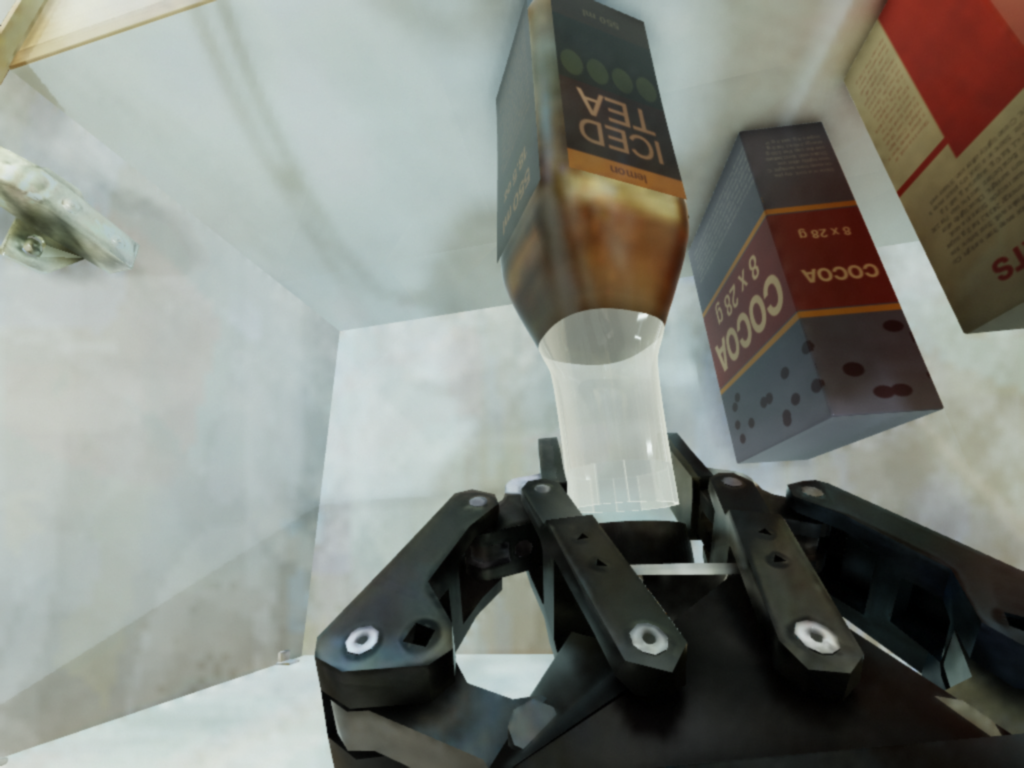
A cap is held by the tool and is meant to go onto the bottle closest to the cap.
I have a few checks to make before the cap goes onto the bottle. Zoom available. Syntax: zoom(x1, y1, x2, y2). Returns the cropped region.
zoom(510, 460, 710, 660)
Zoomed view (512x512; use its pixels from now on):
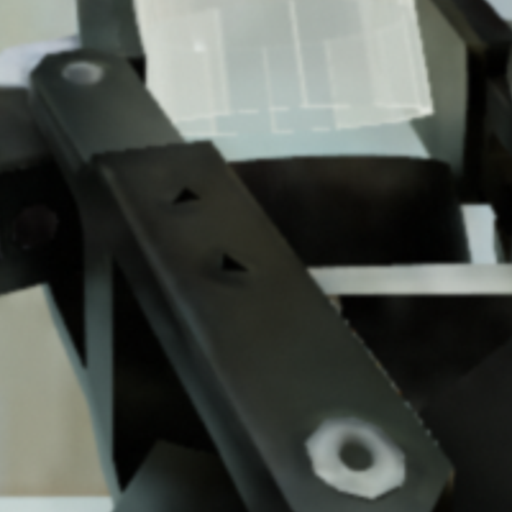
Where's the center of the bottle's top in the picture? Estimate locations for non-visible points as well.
[287, 121]
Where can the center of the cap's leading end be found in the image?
[286, 177]
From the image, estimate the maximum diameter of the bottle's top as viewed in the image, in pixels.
286 px
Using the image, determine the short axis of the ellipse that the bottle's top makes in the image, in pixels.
23 px
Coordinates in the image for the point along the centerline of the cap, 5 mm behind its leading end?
[291, 218]
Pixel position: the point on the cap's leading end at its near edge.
[283, 156]
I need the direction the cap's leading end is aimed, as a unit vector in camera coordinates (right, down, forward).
[-0.02, -0.90, 0.43]
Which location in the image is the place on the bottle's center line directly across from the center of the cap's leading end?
[294, 175]
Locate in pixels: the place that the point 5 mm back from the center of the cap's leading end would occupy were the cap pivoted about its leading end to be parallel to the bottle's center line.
[292, 218]
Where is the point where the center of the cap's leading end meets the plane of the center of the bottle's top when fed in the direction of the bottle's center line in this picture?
[280, 126]
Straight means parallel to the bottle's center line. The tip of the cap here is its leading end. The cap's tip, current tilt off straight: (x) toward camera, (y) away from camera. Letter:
y
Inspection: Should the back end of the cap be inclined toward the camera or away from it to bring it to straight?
The back end should be inclined 4° away from the camera.
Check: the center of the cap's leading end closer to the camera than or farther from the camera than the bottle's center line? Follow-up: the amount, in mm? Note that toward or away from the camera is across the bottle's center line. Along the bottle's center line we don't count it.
Can't tell exactly from this view: probably between 5.0 mm closer and 12.0 mm farther. I'd look again from closer, or from another side.
